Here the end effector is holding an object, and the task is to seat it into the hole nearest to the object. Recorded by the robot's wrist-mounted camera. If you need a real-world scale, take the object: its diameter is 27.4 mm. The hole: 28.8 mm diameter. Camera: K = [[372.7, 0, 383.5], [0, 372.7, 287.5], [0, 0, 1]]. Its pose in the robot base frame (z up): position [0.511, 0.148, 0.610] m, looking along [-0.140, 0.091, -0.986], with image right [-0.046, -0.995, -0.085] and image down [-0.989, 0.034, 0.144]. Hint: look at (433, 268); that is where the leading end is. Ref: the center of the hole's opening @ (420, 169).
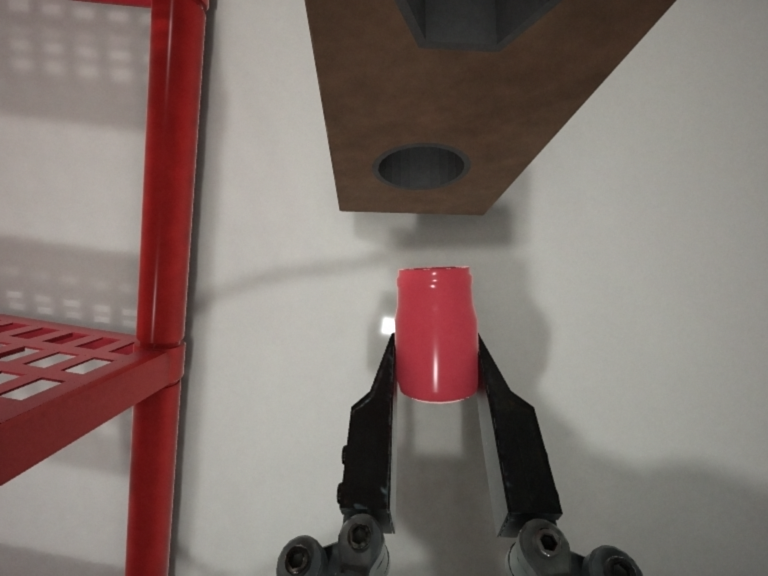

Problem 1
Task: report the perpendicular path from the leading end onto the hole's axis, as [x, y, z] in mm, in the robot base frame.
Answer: [1.0, 4.0, 2.8]

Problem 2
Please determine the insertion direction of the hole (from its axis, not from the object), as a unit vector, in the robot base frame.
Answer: [0.95, -0.03, -0.31]

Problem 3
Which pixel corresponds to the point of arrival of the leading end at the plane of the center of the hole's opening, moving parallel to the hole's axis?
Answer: (432, 173)

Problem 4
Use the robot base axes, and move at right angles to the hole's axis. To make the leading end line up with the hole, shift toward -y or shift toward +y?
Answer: +y

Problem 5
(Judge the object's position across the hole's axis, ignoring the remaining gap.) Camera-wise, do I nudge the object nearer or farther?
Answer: nearer

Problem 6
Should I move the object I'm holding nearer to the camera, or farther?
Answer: I should move it nearer.

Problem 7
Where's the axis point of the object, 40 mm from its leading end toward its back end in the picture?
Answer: (437, 385)

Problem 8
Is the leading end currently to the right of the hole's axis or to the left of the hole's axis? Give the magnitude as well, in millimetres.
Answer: right, 3.9 mm

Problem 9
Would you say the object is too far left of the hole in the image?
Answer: No

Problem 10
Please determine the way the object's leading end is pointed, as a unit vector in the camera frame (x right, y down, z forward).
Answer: [-0.05, -1.00, -0.08]

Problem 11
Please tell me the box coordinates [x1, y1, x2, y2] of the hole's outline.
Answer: [378, 146, 464, 187]

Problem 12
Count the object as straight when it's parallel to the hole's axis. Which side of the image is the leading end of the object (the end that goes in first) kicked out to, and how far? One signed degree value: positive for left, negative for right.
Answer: 2°

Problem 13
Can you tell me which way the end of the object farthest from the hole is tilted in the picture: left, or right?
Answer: Right

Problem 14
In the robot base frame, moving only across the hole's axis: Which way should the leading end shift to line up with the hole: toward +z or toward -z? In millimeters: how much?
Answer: +z, 2.8 mm

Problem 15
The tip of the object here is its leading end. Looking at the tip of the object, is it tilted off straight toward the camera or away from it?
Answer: Toward

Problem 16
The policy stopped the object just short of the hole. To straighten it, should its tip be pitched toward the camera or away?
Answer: Its tip should be pitched away from the camera.
